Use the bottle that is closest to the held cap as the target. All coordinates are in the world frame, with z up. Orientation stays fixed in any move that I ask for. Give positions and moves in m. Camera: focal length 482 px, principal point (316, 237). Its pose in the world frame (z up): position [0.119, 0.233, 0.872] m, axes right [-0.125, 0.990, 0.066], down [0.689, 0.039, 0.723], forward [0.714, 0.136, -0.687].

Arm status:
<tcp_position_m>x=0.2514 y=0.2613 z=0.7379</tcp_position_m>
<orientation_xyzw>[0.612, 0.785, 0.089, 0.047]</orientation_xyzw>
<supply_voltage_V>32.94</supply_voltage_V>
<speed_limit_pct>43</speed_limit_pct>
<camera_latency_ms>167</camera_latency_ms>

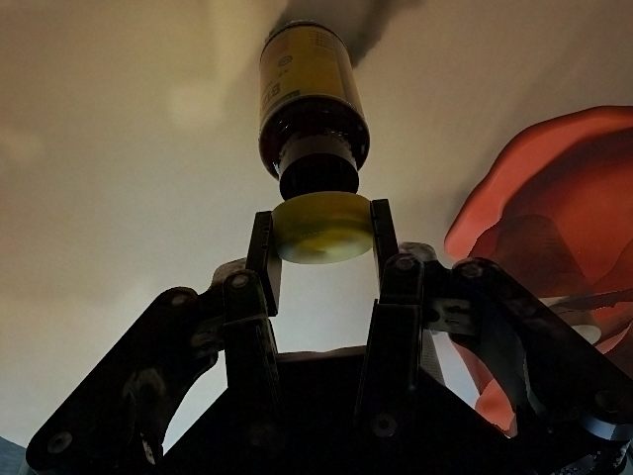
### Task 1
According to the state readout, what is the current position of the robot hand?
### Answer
x=0.2514 y=0.2613 z=0.7379

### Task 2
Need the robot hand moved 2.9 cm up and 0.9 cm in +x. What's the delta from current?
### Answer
x=0.0090 y=0.0000 z=0.0290
